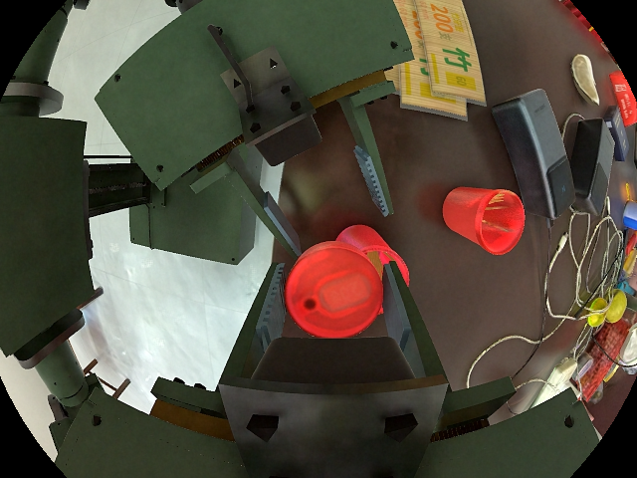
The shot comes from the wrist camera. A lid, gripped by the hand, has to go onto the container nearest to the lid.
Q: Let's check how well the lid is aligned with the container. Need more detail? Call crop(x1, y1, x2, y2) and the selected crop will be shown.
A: crop(210, 150, 460, 400)
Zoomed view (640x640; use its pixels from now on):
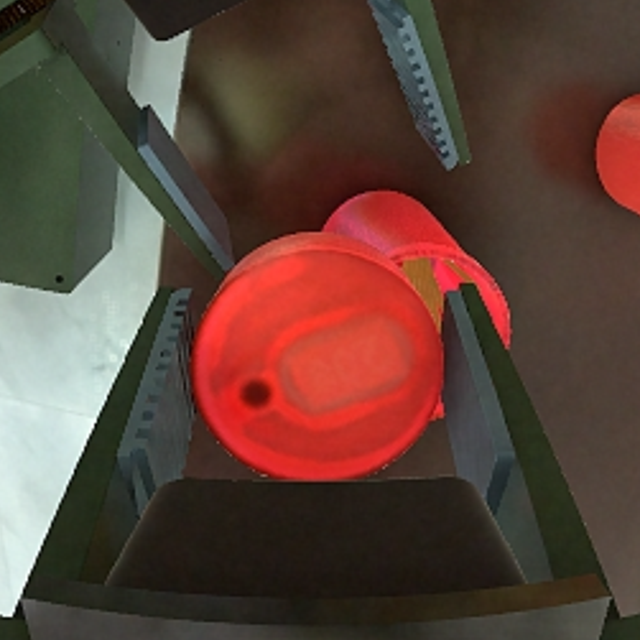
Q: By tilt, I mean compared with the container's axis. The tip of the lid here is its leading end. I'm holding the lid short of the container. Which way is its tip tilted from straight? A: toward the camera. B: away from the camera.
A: B
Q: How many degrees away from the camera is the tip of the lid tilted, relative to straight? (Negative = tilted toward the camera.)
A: 9°
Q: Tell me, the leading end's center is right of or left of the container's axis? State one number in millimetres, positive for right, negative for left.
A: -23.9
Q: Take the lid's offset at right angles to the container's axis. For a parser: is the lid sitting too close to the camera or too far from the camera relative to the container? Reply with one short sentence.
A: It is too close to the camera.
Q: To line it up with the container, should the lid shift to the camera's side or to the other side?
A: the other side
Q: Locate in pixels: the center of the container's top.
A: [420, 342]
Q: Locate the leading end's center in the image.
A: [316, 342]
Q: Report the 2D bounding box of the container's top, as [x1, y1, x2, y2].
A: [324, 251, 511, 422]
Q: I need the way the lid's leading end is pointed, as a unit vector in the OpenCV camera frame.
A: [0.06, -0.11, 0.99]
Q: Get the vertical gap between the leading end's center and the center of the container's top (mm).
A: 8.5
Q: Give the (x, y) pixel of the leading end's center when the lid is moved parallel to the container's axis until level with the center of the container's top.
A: [315, 327]
